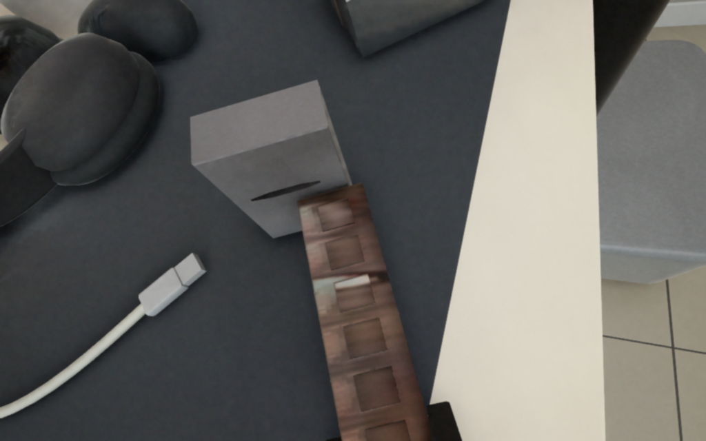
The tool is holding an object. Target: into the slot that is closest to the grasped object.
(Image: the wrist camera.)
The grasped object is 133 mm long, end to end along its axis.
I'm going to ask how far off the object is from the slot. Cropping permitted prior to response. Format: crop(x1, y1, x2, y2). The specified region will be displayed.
crop(160, 81, 520, 441)
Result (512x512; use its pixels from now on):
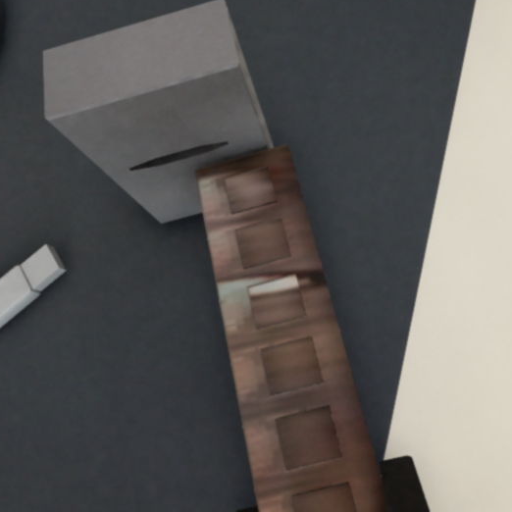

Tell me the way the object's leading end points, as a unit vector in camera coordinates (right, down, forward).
[-0.23, -0.89, 0.39]

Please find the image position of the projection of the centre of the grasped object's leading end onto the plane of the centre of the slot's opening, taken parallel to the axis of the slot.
[240, 152]

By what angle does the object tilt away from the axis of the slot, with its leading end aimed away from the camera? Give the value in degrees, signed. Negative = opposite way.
-1

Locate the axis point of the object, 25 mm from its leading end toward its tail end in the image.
[259, 237]

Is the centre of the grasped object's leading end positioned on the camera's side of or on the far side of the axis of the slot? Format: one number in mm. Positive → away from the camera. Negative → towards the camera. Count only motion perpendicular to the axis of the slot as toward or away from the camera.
+3.9

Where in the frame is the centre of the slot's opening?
[178, 156]

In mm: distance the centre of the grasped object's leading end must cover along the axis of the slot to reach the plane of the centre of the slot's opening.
1.7 mm

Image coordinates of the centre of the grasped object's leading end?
[241, 157]

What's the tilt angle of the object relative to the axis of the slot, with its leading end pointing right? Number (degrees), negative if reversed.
-1
